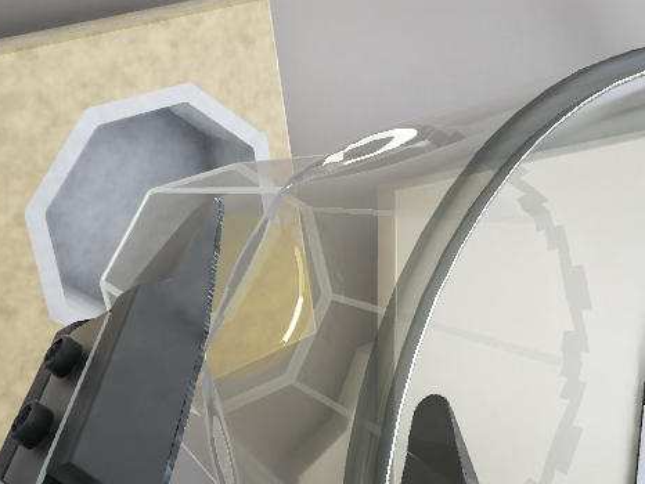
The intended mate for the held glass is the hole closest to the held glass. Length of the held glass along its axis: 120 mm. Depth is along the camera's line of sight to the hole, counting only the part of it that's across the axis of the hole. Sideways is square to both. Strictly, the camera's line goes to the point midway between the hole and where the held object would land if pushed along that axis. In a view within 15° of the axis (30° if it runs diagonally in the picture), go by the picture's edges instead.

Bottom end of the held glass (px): x=220, y=288
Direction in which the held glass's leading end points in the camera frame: [-0.40, 0.01, 0.92]
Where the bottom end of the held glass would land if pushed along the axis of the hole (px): x=179, y=261
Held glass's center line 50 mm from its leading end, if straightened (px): x=345, y=371
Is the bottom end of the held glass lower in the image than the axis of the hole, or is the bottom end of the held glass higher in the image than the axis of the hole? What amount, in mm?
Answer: Lower, 7 mm
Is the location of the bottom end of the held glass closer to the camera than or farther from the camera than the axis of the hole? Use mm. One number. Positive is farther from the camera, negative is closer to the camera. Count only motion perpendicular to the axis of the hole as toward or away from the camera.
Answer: 11
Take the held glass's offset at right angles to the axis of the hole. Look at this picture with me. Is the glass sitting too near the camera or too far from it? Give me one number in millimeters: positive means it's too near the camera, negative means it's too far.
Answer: -11 mm
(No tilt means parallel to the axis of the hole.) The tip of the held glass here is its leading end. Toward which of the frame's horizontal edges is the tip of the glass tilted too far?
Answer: Toward the bottom edge
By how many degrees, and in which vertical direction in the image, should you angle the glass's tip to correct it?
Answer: 6.0° up
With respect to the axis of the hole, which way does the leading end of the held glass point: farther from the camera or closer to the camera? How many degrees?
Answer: Farther, 9.0°
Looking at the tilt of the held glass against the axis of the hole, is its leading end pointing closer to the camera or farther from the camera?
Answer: Farther
